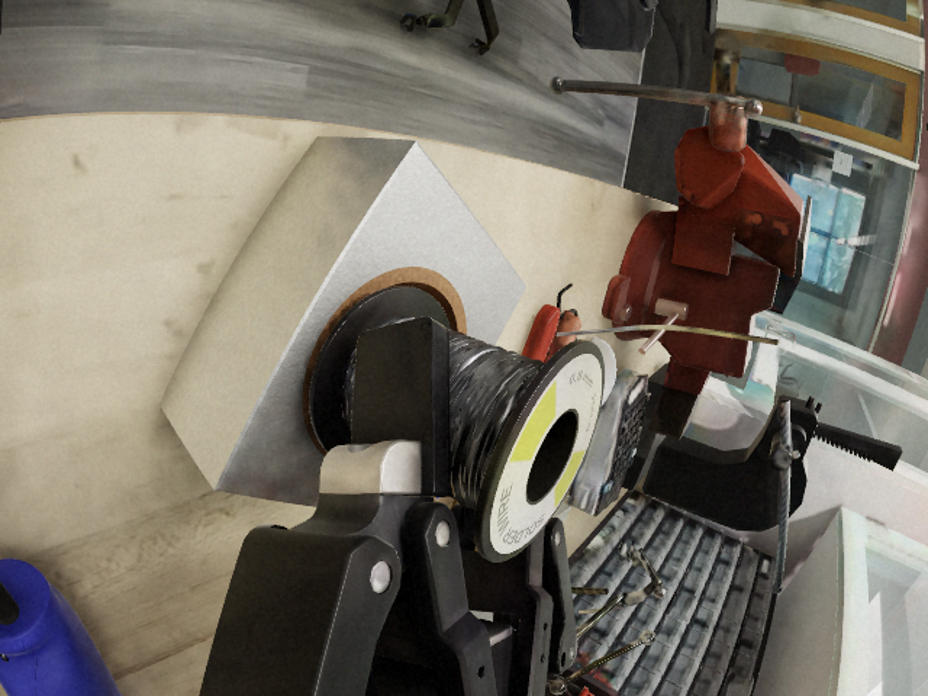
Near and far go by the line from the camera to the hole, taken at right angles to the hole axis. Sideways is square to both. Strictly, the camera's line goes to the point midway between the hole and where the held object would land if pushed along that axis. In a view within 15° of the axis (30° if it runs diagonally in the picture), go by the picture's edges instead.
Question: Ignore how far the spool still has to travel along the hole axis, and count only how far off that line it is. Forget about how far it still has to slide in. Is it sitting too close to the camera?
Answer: Yes

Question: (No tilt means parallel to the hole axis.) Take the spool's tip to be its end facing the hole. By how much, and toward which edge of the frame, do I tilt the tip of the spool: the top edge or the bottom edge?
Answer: 3.5° toward the top edge

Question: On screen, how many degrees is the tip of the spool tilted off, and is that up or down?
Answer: 3.5°, down
